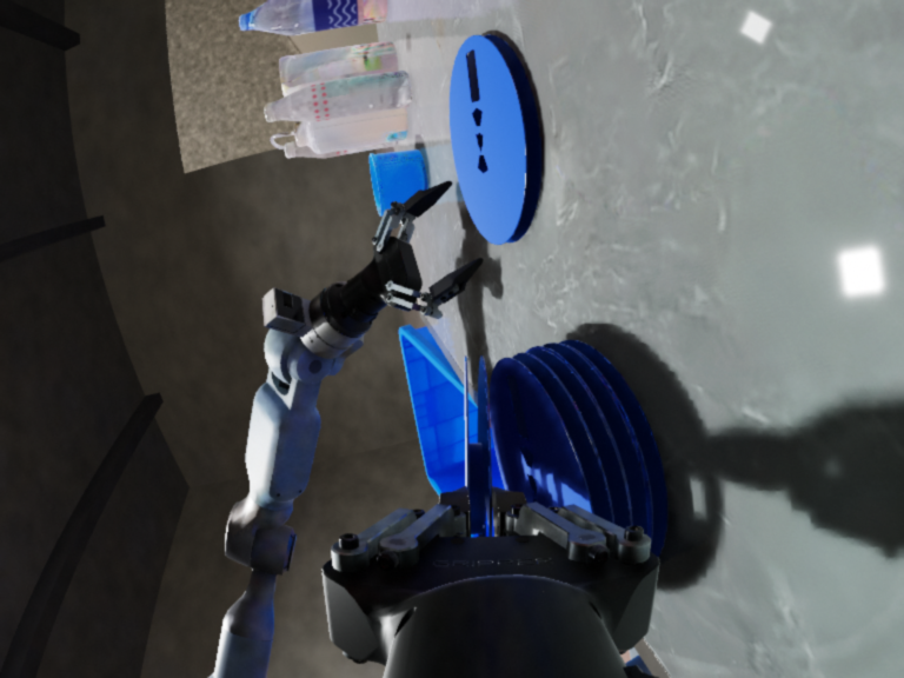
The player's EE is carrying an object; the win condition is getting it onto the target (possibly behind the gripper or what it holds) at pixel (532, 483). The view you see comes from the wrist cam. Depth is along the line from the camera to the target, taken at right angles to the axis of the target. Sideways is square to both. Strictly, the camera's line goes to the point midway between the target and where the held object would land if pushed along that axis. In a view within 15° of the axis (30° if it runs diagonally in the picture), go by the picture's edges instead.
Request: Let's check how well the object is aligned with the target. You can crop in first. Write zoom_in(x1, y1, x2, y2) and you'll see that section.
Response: zoom_in(130, 128, 680, 678)
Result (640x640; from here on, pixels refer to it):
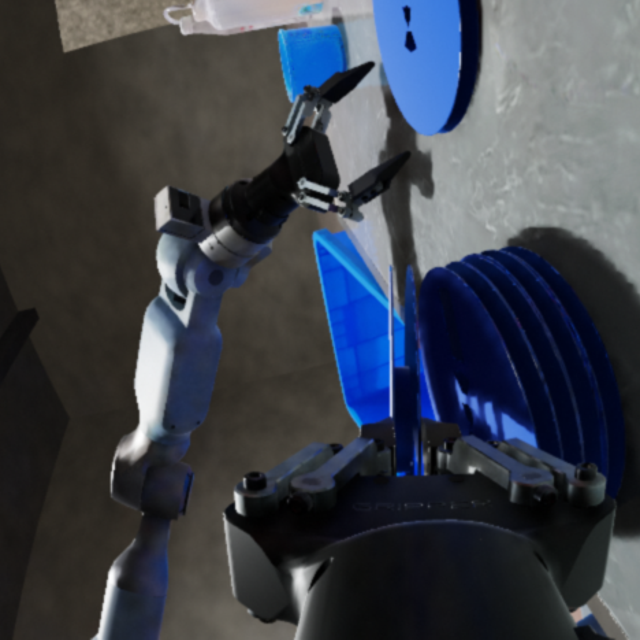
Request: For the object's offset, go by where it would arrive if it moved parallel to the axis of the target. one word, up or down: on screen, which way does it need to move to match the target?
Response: down
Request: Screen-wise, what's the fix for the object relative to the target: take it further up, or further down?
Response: Take it further down on the screen.
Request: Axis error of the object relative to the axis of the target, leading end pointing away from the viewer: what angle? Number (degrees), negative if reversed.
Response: -7
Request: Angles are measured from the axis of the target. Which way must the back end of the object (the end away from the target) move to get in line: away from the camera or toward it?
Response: Toward it
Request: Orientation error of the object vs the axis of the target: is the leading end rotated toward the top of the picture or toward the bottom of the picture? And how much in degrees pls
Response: 16° down
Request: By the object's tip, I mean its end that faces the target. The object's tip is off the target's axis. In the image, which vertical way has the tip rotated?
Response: Down
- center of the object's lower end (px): [411, 419]
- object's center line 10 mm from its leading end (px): [393, 419]
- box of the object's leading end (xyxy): [405, 264, 421, 574]
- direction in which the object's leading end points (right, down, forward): [1.00, -0.01, -0.02]
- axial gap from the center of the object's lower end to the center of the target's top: 34 mm
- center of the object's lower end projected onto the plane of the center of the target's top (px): [465, 402]
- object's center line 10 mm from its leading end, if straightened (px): [394, 424]
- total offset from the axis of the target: 7 mm
